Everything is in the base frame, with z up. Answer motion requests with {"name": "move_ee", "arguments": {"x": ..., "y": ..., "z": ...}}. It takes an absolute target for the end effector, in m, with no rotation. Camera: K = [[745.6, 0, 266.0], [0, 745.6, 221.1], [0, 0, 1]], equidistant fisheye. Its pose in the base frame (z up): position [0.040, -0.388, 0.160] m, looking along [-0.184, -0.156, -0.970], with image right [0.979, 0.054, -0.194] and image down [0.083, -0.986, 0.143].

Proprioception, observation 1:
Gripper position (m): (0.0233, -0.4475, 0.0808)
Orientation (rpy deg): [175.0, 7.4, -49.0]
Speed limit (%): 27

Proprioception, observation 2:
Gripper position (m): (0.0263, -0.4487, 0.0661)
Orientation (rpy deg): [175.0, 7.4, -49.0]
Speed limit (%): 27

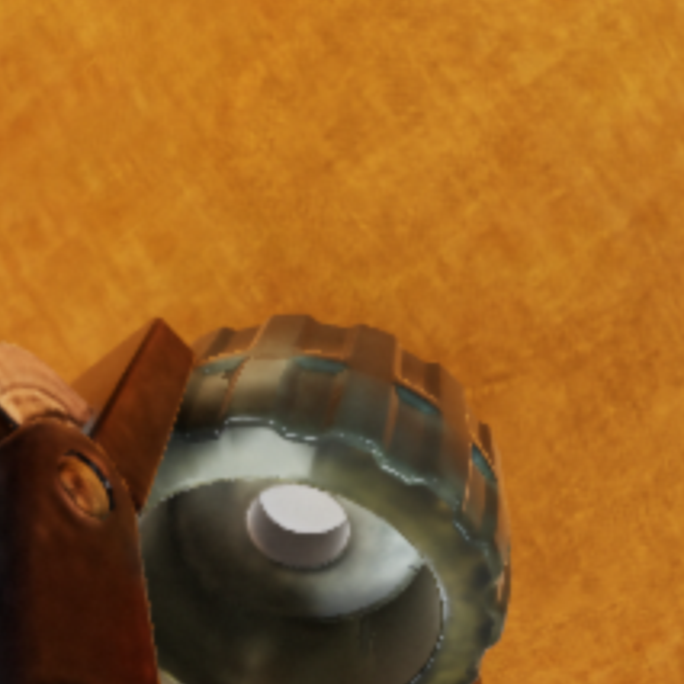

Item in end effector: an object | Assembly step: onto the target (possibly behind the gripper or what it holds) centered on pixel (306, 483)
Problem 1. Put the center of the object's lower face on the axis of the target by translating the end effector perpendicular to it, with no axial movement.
{"name": "move_ee", "arguments": {"x": 0.0259, "y": -0.4483, "z": 0.0661}}
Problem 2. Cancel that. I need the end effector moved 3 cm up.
{"name": "move_ee", "arguments": {"x": 0.0263, "y": -0.4487, "z": 0.0961}}
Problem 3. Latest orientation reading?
[175.0, 7.4, -49.0]
